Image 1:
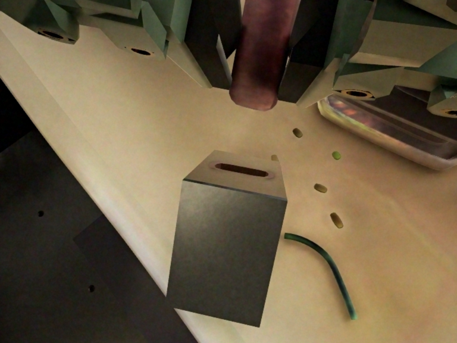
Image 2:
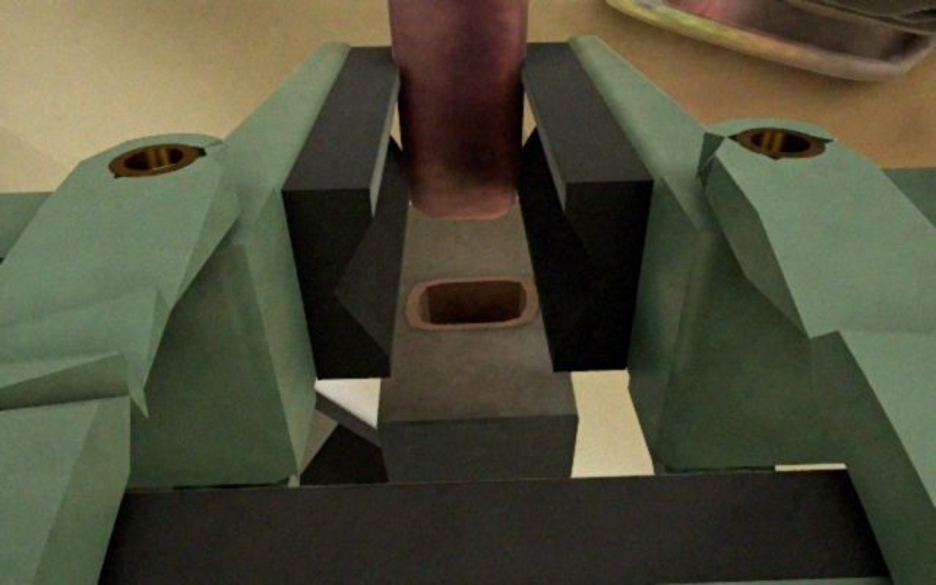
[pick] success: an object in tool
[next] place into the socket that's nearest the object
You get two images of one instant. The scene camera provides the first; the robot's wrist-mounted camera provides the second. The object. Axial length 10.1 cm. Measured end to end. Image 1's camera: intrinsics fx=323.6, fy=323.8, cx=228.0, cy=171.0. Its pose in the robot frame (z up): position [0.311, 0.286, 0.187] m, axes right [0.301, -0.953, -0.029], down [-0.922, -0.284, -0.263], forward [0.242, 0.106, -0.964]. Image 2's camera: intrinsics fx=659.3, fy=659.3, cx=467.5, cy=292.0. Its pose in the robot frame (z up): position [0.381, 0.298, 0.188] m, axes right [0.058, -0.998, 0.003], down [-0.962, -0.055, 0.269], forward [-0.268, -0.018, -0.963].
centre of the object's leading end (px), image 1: (252, 109)
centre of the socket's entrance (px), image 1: (241, 169)
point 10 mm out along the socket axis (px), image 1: (246, 145)
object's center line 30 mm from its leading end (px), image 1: (268, 23)
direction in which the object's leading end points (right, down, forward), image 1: [-0.18, 0.95, 0.24]
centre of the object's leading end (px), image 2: (467, 210)
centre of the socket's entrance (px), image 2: (472, 301)
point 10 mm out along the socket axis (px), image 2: (470, 263)
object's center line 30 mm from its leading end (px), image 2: (461, 33)
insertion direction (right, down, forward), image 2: [0.04, 0.72, 0.69]
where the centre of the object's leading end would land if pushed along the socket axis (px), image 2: (471, 311)
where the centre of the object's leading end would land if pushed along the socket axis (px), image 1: (240, 171)
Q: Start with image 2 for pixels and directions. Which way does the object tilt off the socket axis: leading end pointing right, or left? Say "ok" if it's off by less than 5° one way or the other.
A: ok
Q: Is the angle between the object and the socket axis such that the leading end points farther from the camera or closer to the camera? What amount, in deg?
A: 0°
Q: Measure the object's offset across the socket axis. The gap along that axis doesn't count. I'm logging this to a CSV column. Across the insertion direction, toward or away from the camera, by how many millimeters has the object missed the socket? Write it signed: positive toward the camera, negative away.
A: 2.6
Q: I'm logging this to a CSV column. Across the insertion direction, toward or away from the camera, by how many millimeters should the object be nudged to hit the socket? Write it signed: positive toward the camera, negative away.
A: -2.6
